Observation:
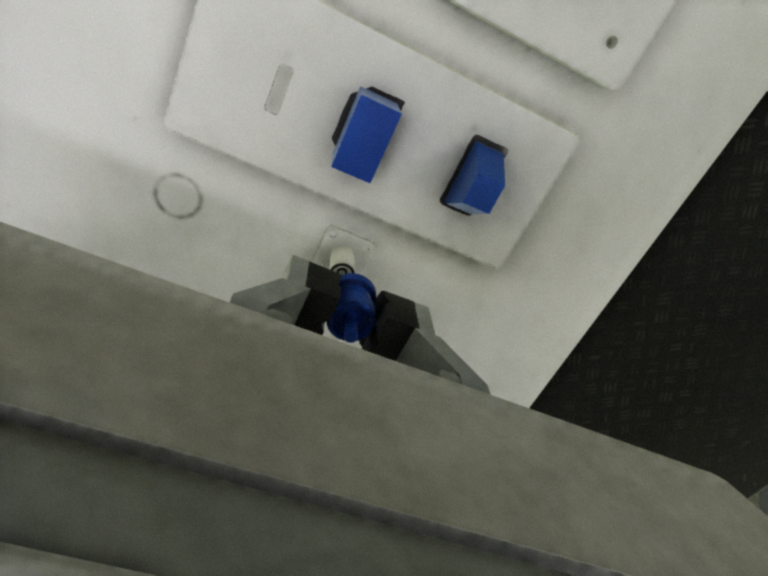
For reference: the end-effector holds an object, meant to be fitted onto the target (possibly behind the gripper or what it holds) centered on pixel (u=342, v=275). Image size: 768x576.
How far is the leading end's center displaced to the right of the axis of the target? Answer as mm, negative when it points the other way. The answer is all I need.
3
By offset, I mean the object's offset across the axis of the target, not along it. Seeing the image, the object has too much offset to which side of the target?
The right
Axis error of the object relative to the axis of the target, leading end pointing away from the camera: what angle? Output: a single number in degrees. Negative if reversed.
-2
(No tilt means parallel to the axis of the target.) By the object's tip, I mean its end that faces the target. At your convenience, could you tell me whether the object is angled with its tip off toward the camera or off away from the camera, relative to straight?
Toward
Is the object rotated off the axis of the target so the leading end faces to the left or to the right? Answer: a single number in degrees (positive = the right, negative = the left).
1
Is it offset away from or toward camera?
Toward
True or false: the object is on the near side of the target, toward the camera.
True
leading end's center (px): [351, 293]
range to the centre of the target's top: 17.5 cm
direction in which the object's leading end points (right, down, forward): [-0.04, -0.51, 0.86]
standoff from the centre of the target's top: 16 mm
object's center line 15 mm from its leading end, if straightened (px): [351, 320]
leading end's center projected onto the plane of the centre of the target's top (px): [351, 269]
